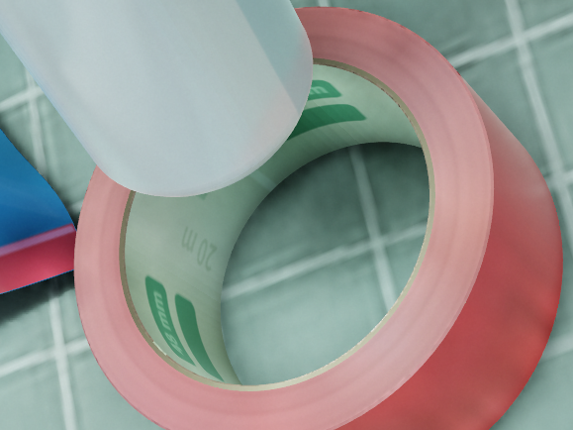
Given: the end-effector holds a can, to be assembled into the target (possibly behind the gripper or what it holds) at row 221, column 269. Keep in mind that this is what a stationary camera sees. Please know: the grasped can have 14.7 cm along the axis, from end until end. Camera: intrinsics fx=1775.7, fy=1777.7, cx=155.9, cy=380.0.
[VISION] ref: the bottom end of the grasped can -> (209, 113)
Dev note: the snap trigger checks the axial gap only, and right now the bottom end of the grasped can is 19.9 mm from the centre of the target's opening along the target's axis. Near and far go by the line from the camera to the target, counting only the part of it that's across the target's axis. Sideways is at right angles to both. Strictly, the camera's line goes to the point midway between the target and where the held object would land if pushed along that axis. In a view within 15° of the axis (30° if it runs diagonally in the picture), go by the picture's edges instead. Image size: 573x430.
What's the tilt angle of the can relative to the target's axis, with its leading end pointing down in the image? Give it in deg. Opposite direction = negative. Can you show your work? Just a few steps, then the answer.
Leading end at (209, 113)
30 mm back along its center line: (153, 23)
If it were straight, that would be at (138, 55)
The difference has a component of 35.1 px up in the image
At about 5.1 px/mm, that's 35.1 / 5.1 = 6.9 mm
Its back end leans asin(6.9 / 30) = 13° that way, so its leading end points down in the image
So: 13

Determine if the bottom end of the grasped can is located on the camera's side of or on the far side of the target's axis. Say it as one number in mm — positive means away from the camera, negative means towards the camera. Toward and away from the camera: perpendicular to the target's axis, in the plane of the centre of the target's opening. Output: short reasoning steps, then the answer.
Leading end at (209, 113), target at (269, 221)
Gap along the axis ≈ 19.9 mm
Pushed straight in, it lands at (252, 148)
Its miss has a component of 58.7 px away from the camera
Scale that way ≈ 3.75 px/mm
Offset = 58.7 / 3.75 = 15.7 mm
So: 15.7

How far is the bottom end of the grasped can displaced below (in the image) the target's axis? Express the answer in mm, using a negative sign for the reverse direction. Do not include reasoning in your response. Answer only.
-10.2
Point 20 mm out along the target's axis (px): (226, 189)
